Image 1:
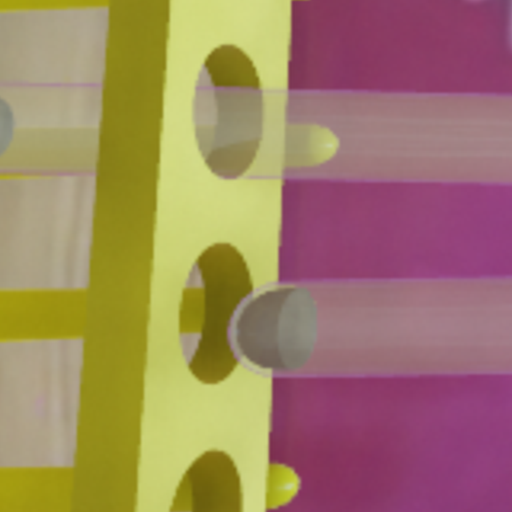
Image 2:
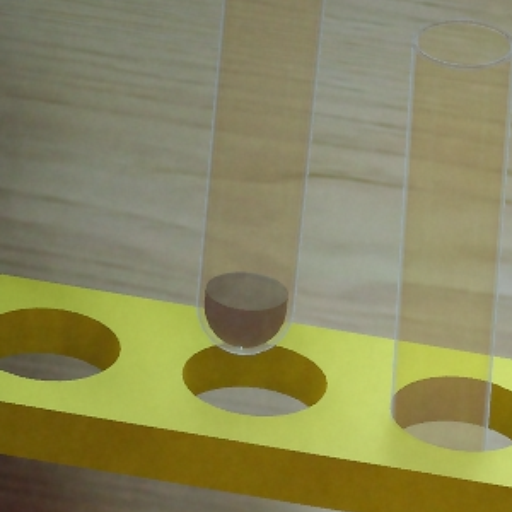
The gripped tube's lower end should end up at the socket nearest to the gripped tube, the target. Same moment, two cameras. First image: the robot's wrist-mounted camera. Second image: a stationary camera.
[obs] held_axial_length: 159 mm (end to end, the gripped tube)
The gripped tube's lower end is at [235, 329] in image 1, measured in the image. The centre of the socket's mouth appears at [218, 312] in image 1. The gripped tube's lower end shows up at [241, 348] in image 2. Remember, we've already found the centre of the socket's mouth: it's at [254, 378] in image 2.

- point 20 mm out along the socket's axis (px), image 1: [344, 308]
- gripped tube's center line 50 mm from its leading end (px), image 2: [269, 51]
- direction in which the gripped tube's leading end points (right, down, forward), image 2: [-0.11, 0.89, 0.45]
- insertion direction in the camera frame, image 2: [-0.12, 0.87, 0.48]
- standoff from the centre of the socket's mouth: 3.8 mm
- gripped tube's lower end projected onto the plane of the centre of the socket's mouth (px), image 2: [239, 370]
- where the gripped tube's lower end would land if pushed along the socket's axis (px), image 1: [211, 330]
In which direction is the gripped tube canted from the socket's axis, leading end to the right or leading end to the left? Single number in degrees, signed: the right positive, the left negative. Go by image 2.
0
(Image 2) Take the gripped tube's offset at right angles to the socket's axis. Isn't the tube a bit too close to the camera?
No
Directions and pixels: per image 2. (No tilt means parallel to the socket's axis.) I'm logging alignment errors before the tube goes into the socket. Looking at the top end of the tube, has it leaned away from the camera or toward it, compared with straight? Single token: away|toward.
away
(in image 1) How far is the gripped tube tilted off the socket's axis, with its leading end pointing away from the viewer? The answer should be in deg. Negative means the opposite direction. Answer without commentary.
2
